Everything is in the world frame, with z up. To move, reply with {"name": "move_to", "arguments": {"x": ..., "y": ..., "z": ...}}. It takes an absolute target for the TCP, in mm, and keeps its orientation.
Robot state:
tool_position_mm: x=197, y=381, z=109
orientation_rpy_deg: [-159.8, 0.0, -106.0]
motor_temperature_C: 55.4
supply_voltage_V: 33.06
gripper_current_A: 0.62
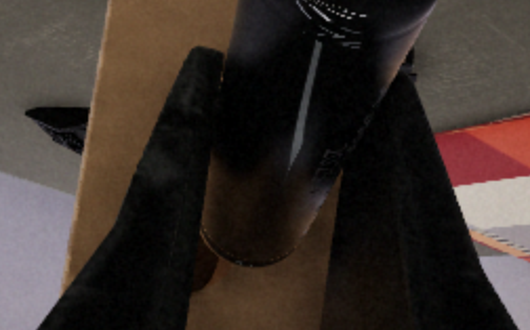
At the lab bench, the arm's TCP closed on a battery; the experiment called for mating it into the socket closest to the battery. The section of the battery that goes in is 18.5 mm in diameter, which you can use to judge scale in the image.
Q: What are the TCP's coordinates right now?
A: x=197, y=381, z=109
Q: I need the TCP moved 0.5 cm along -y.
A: {"name": "move_to", "arguments": {"x": 197, "y": 376, "z": 109}}
